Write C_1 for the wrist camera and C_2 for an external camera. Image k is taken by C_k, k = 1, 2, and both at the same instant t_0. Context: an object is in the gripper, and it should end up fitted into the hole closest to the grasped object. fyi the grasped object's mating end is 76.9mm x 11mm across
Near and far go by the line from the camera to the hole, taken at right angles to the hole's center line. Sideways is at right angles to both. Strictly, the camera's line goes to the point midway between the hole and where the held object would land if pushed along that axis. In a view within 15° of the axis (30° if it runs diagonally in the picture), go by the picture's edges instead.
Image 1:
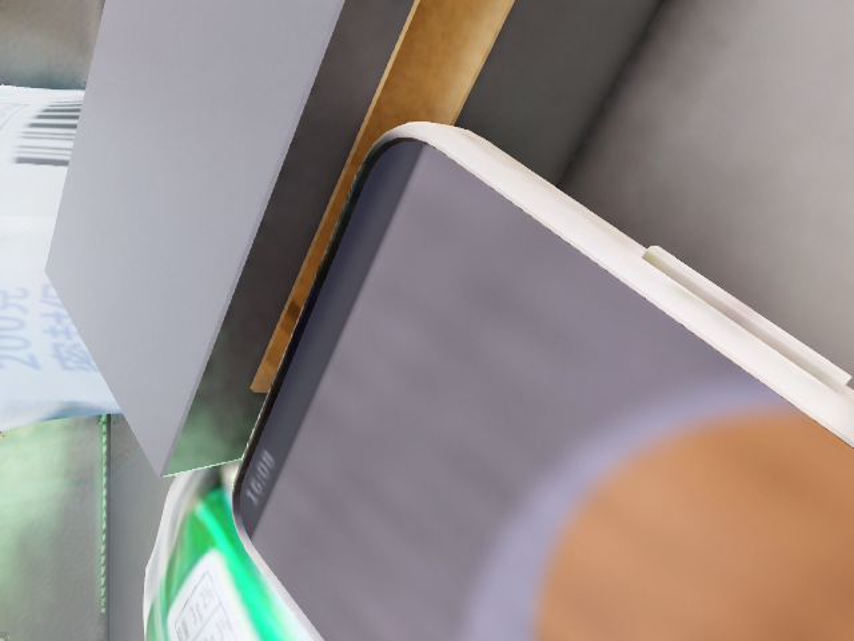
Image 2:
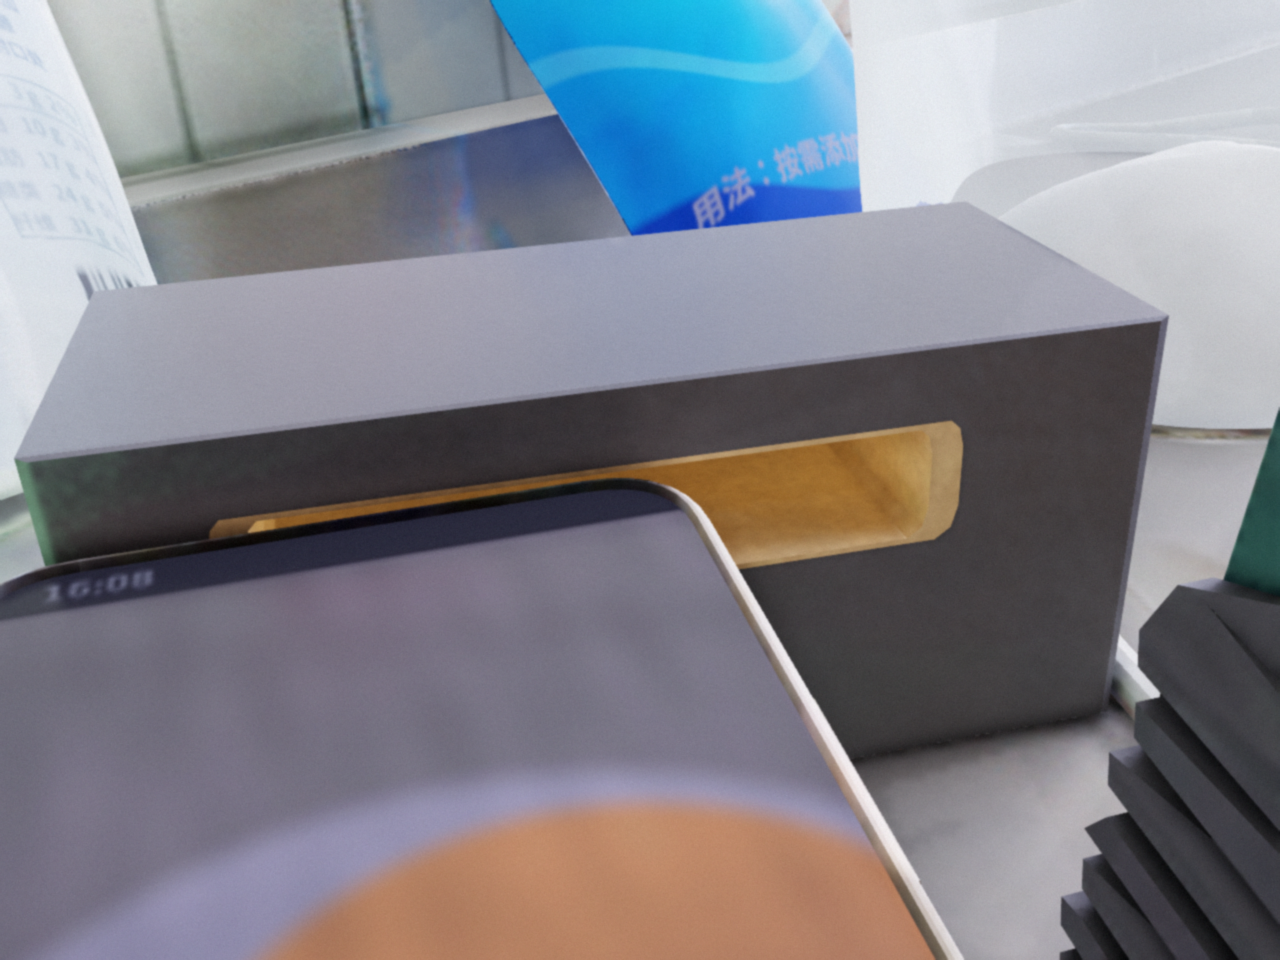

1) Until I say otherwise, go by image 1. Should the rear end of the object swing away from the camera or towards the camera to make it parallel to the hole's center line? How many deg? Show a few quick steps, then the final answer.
If it were straight, the object would be seen about 54° from end-on
It's seen about 57° from end-on
Its rear end leans 57 - 54 = 3° away from the camera, so its leading end points towards the camera
Answer: 3 degrees towards

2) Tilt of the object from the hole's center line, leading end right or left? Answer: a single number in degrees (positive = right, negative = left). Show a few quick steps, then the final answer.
Leading end at (310, 331)
50 mm back along its center line: (555, 579)
If it were straight, that would be at (528, 602)
The difference has a component of 33.1 px right
At about 8.42 px/mm, that's 33.1 / 8.42 = 3.9 mm
Its rear end leans asin(3.9 / 50) = 4° that way, so its leading end points left
Answer: -4

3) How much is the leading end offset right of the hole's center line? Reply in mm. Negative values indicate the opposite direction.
-26.6

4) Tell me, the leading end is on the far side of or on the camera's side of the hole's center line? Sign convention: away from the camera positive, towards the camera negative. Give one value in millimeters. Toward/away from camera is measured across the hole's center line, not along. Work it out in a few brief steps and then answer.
Image 1: leading end at (310, 331), hole at (397, 153)
Image 2: leading end at (347, 550), hole at (608, 529)
Let g be the gap along the axis, d the offset away from image 1's camera, and s the offset to the right in image 1
s ≈ -26.6 mm
In image 1 it looks 7.5 mm out along the axis: 0.76 g + 0.65 d + 0.11 s = 7.5
In image 2 it looks -27.2 mm across the axis (right is positive): -0.77 d + 0.64 s = -27.2
Solving: g = 2.4 mm, d = 13.2 mm
Answer: 13.2
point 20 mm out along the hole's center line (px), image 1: (488, 236)
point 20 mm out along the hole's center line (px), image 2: (646, 620)
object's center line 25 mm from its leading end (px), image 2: (367, 697)
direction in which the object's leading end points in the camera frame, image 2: [-0.26, -0.51, 0.82]
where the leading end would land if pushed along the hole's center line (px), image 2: (347, 540)
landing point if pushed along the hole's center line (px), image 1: (302, 321)
